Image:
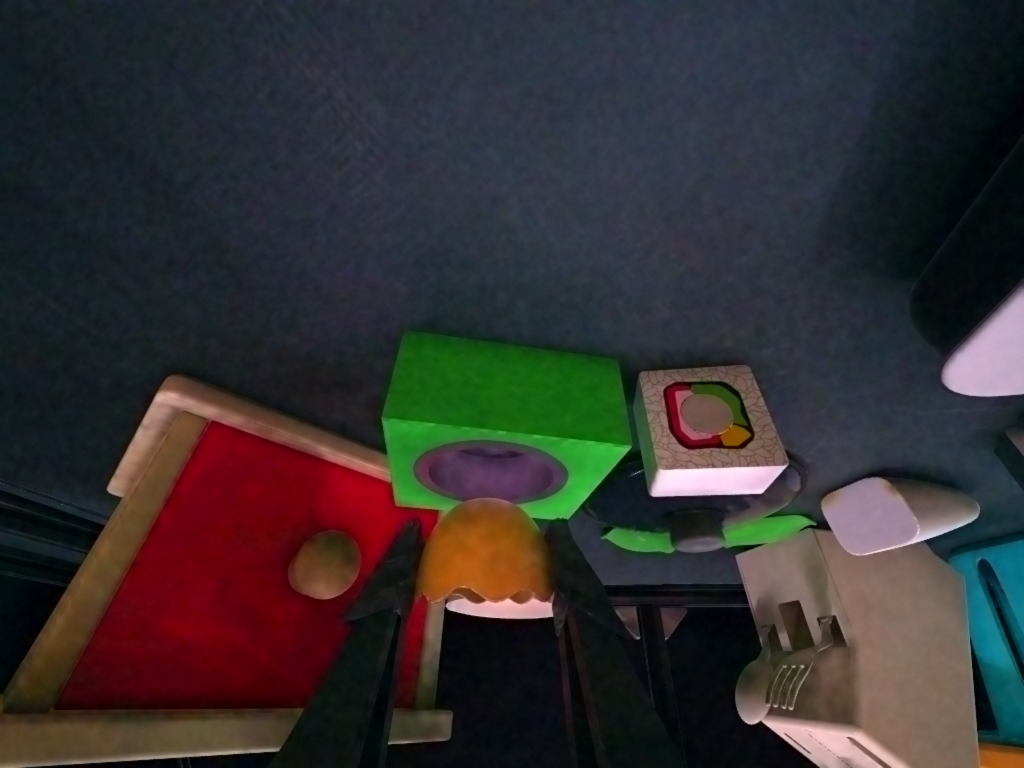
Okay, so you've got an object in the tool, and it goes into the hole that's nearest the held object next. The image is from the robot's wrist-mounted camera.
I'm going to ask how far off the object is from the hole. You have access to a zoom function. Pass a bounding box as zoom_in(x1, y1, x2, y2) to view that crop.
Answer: zoom_in(380, 370, 660, 650)
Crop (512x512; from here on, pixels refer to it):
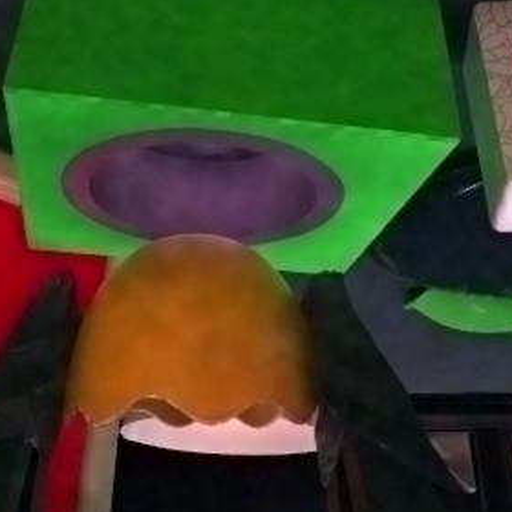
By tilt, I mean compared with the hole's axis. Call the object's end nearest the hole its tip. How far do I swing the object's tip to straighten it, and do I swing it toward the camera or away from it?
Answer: 7.4°, away from the camera
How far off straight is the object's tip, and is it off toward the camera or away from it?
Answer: 7.4°, toward the camera
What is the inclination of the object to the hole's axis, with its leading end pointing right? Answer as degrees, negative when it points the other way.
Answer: -1.4
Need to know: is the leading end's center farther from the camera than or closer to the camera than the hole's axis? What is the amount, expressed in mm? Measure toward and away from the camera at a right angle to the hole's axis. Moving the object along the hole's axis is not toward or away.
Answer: 2.8 mm farther
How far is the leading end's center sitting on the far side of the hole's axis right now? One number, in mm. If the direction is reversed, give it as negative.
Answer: 2.8
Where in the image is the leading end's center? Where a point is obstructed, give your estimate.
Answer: (198, 237)
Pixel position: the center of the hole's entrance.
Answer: (202, 196)
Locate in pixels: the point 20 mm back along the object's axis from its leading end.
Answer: (193, 354)
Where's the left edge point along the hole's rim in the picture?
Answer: (88, 190)
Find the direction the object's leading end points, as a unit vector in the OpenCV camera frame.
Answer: [0.01, -0.87, 0.49]
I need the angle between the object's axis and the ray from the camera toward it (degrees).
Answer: 76.7
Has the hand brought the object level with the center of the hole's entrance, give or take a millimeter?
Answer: no
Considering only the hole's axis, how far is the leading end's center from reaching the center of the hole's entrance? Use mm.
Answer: 6.8 mm
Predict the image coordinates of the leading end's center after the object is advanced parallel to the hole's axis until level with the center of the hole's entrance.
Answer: (200, 202)
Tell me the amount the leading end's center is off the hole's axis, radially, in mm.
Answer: 2.8
